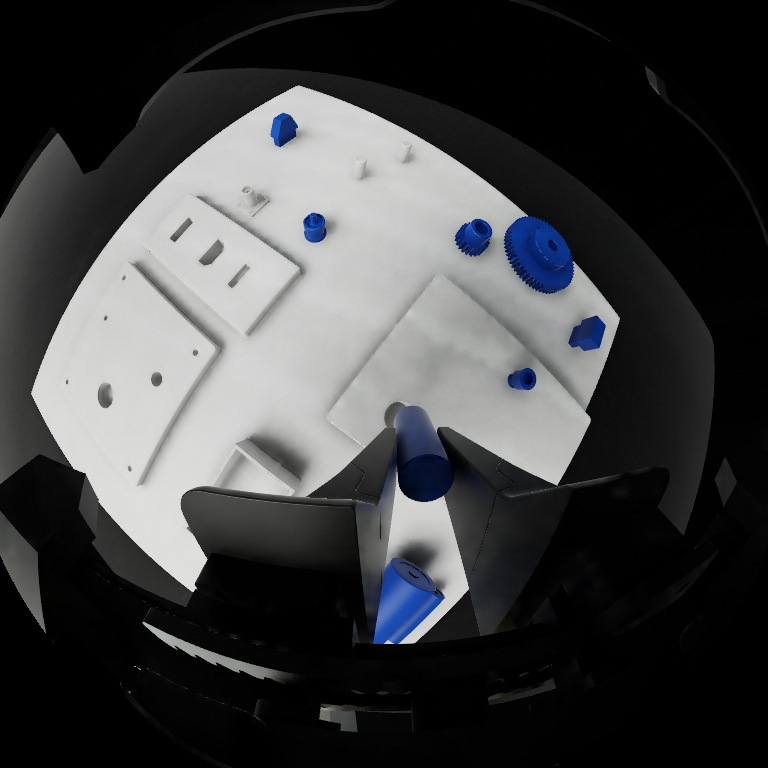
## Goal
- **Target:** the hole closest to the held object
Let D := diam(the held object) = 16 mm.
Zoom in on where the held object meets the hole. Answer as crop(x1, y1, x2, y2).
crop(370, 350, 520, 500)
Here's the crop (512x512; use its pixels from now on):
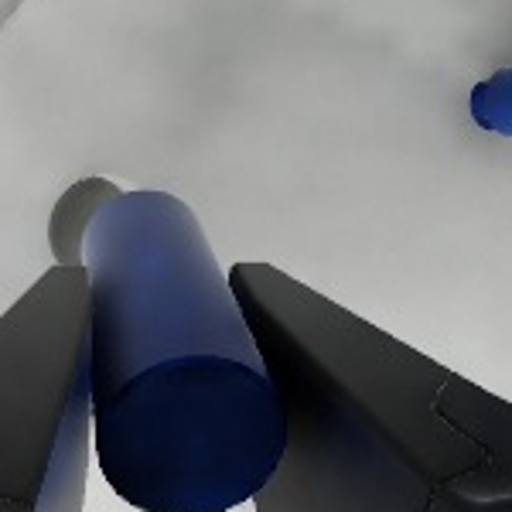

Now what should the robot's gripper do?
Tilt the held object's back end 9° right and 15° up in the image, pivoting on its leading end. Move the held object 1 mm up in the image. Then slide it straight in.

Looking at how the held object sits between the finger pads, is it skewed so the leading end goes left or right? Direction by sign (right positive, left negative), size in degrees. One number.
0

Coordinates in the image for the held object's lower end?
(143, 248)

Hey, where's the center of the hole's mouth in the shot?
(103, 230)

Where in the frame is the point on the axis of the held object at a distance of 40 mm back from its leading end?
(180, 394)

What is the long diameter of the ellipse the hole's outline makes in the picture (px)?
110 px

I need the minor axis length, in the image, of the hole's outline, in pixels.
107 px

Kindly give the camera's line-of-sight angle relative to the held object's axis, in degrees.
20°

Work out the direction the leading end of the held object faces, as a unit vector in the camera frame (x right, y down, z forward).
[0.01, -0.20, 0.98]

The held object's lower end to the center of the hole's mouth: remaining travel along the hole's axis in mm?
Hard to tell when looking along the axis: about 12 to 29 mm. A side view would settle it.

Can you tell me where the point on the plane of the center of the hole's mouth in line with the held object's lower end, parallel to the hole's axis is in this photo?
(103, 235)
